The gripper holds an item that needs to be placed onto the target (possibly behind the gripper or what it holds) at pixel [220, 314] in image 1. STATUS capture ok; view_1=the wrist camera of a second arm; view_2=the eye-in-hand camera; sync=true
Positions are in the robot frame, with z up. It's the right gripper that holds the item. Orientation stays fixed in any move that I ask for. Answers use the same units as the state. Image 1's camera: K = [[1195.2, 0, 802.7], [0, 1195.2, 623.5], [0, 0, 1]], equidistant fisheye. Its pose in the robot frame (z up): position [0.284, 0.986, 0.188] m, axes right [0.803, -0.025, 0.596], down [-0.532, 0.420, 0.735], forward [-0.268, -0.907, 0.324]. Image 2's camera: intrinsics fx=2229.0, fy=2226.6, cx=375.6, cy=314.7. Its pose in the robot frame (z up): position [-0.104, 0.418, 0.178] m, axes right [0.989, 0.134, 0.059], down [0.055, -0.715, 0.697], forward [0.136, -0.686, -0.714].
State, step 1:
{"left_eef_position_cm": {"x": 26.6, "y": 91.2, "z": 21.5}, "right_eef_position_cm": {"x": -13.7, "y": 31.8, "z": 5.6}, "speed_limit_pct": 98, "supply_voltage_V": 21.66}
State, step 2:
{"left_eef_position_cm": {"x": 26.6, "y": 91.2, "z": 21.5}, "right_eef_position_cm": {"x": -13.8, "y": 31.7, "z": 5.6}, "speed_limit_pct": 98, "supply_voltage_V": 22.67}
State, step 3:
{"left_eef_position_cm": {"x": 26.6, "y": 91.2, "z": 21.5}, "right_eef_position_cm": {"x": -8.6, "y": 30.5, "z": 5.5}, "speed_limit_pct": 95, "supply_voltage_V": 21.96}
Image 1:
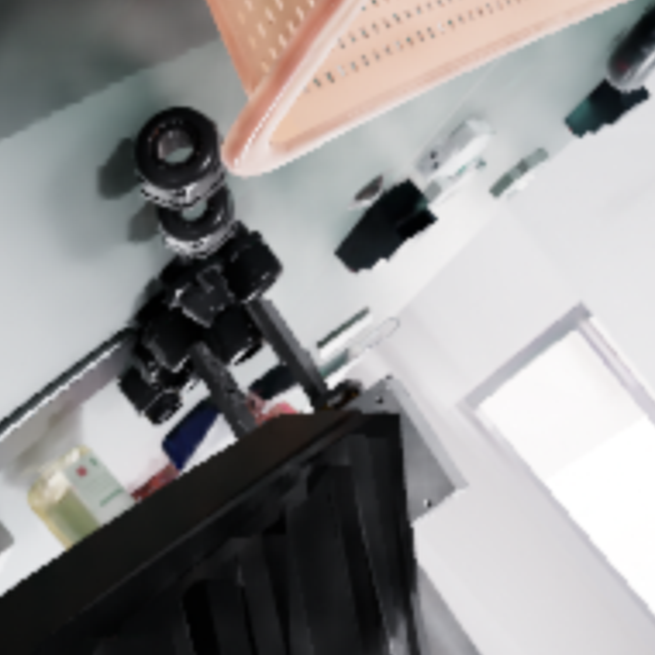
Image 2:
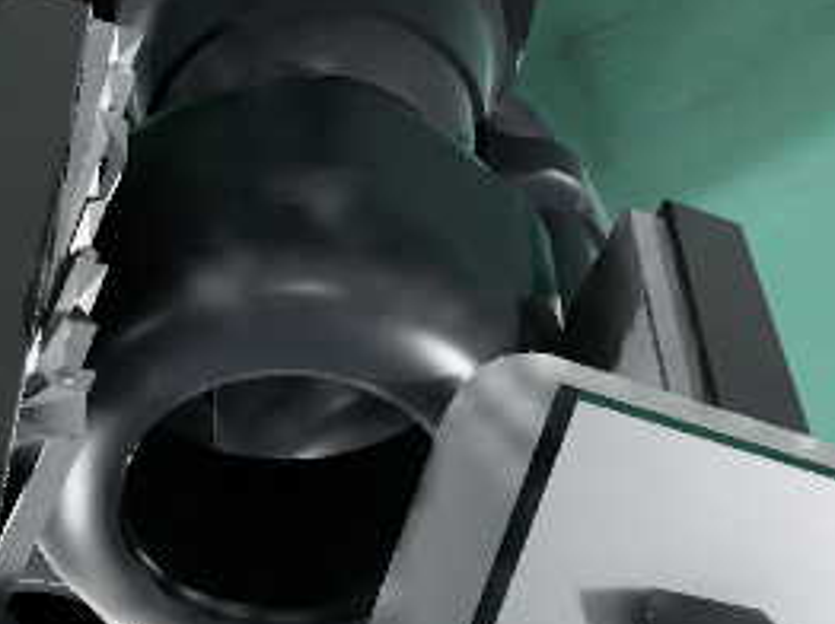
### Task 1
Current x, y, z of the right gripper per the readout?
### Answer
{"x": -8.6, "y": 30.5, "z": 5.5}
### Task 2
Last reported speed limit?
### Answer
95%
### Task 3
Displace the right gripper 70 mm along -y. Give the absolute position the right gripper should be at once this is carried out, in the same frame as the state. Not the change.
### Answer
{"x": -8.6, "y": 23.5, "z": 5.5}
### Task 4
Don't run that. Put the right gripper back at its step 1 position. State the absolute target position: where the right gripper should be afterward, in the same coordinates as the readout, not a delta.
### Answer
{"x": -13.7, "y": 31.8, "z": 5.6}
